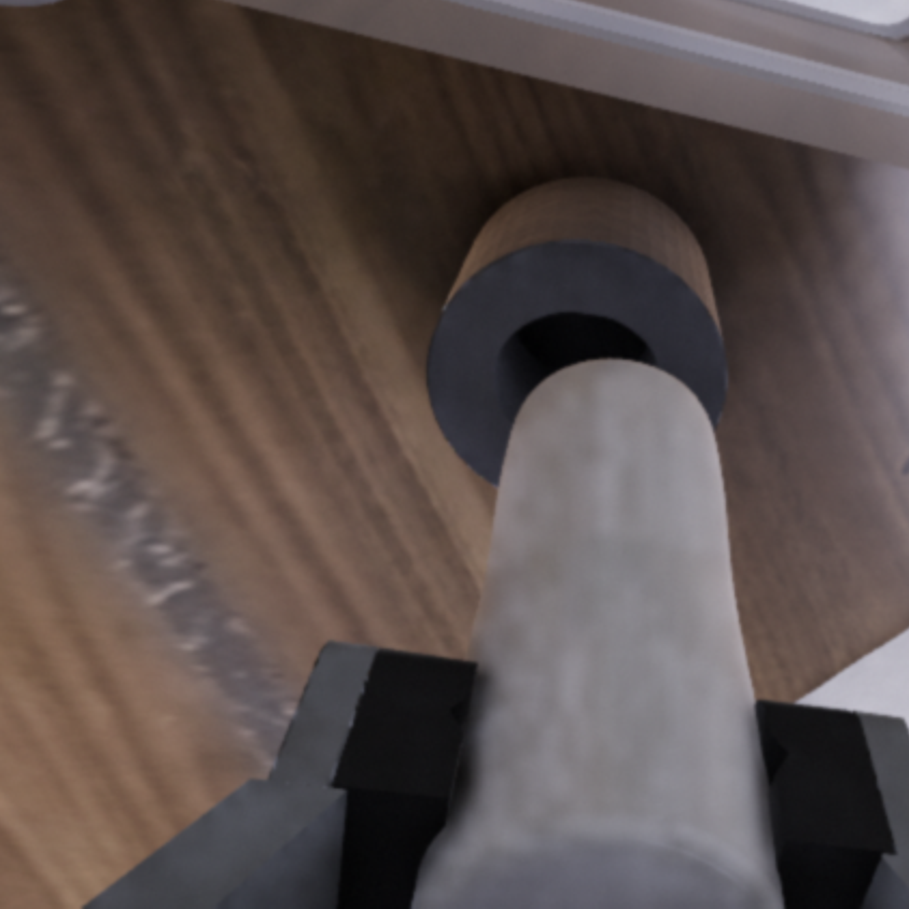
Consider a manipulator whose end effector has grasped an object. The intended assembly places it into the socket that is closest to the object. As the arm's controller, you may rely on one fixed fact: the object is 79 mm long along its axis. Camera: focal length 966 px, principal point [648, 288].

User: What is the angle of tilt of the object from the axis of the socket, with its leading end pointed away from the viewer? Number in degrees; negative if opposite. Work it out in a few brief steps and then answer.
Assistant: Leading end at [613, 437]
50 mm back along its center line: [606, 682]
If it were straight, that would be at [606, 673]
The difference has a component of 8.4 px away from the viewer
At about 7.21 px/mm, that's 8.4 / 7.21 = 1.2 mm
Its back end leans asin(1.2 / 50) = 1° that way, so its leading end points toward the viewer
Answer: -1

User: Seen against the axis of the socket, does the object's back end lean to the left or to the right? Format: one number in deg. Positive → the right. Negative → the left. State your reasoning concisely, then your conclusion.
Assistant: Leading end at [613, 437]
50 mm back along its center line: [606, 682]
If it were straight, that would be at [606, 673]
The difference has a component of 0.2 px to the right
At about 9.21 px/mm, that's 0.2 / 9.21 = 0.0 mm
Its back end leans asin(0.0 / 50) = 0° that way
Answer: 0

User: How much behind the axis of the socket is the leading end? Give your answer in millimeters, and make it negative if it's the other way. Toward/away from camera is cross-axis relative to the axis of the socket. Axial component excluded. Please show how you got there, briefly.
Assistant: Leading end at [613, 437], socket at [577, 383]
Gap along the axis ≈ 34.6 mm
Pushed straight in, it lands at [616, 344]
Its miss has a component of 41.5 px toward the viewer
Scale that way ≈ 4.71 px/mm
Offset = 41.5 / 4.71 = 8.8 mm
Answer: -8.8

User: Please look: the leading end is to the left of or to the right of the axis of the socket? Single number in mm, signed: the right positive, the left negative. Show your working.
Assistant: Leading end at [613, 437], socket at [577, 383]
Gap along the axis ≈ 34.6 mm
Pushed straight in, it lands at [616, 344]
Its miss has a component of 36.2 px to the right
Scale that way ≈ 5.23 px/mm
Offset = 36.2 / 5.23 = 6.9 mm
Answer: 6.9

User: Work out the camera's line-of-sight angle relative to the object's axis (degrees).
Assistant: 32

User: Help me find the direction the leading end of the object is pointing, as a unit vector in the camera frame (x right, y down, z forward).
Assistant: [-0.02, -0.39, 0.92]

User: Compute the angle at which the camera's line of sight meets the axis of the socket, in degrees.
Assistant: 27
